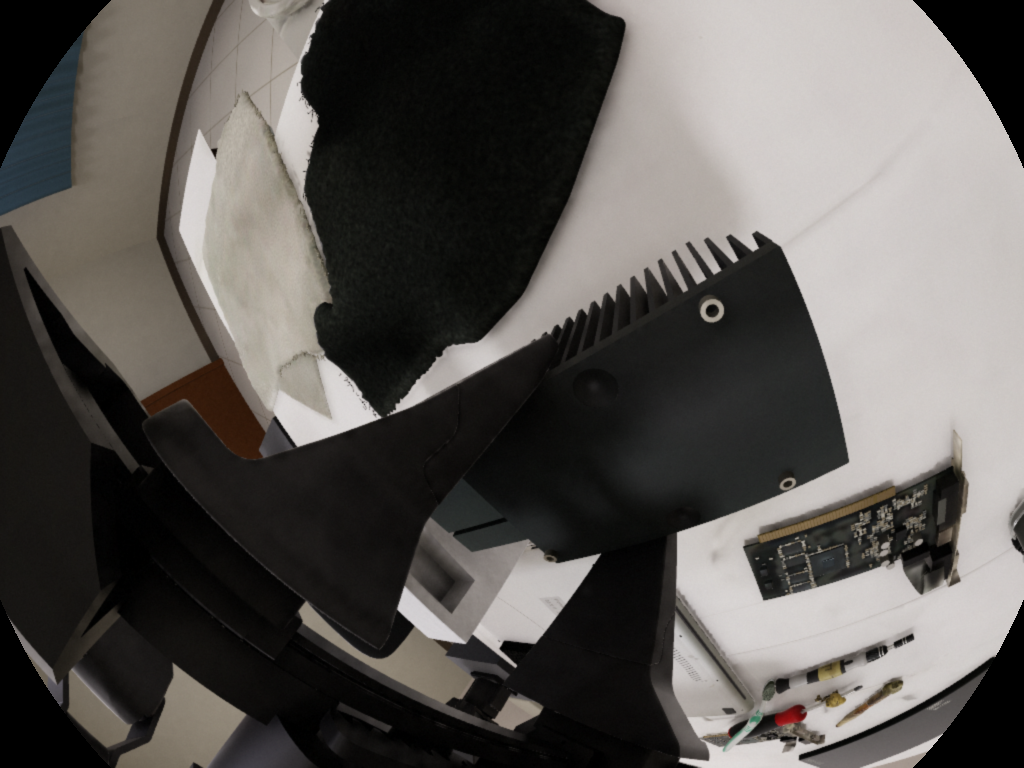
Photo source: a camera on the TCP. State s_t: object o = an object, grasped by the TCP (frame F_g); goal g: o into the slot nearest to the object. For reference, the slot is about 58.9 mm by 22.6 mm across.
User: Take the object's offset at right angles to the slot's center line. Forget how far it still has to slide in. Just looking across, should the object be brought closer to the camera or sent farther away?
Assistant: farther away
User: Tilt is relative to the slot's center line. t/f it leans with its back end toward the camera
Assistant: false
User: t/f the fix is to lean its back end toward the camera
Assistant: true
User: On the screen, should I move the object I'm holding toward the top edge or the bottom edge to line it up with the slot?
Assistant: bottom
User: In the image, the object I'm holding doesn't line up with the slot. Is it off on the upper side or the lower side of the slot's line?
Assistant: upper
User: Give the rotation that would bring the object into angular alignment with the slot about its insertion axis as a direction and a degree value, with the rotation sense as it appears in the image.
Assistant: clockwise 10 deg
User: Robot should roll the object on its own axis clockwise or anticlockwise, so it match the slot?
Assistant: clockwise
